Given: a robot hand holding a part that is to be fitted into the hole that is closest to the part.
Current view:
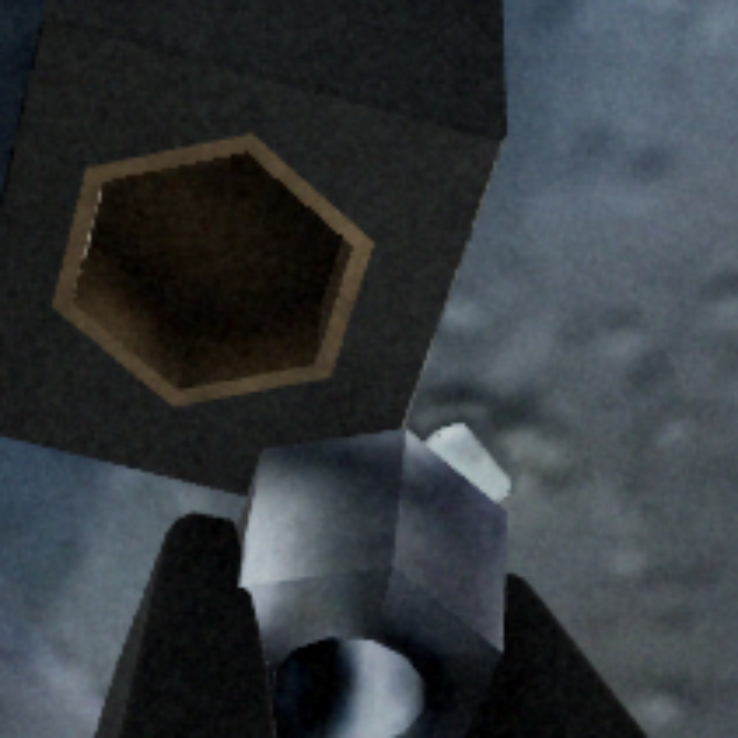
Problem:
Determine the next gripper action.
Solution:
Swing the part's back end 6 degrees toward the camera, pivoting on its leading end. Shift the part 11.3 mm left and 6.9 mm toward the camera. Then guide it straight in.
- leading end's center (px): (366, 531)
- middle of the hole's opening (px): (211, 275)
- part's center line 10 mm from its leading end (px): (352, 658)
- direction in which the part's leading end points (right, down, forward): [0.08, -0.57, 0.82]
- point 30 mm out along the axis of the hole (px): (153, 578)
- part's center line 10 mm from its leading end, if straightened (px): (359, 644)
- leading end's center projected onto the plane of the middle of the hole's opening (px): (375, 386)
